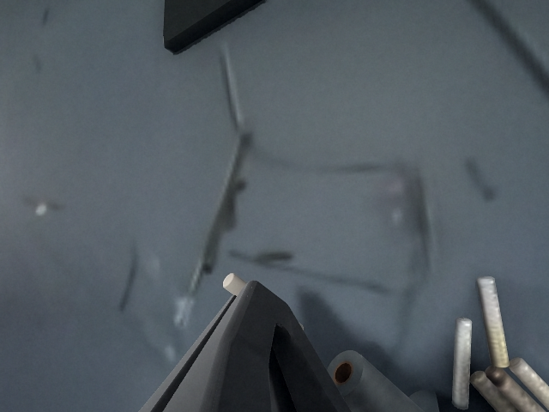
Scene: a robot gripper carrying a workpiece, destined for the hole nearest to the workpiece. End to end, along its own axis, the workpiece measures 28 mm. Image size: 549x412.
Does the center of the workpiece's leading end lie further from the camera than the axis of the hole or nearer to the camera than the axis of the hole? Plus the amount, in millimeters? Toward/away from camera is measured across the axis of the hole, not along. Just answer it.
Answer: Further, 9 mm
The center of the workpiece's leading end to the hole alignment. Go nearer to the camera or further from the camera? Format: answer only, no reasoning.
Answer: Nearer
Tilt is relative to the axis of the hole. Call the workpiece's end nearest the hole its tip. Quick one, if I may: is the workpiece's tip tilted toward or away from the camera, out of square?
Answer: Away
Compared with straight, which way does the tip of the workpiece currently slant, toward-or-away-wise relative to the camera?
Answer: Away from the camera
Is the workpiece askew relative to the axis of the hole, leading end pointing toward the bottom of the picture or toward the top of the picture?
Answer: Up
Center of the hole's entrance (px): [343, 372]
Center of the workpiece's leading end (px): [298, 332]
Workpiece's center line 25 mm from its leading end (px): [236, 285]
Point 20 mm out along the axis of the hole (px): [293, 330]
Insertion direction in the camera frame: [0.69, 0.67, 0.25]
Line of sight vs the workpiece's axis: 53.9°
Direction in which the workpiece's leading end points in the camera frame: [0.70, 0.63, 0.34]
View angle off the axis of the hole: 50.4°
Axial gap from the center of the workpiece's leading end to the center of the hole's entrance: 13 mm
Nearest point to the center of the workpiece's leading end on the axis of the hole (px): [312, 346]
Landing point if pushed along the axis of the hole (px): [327, 357]
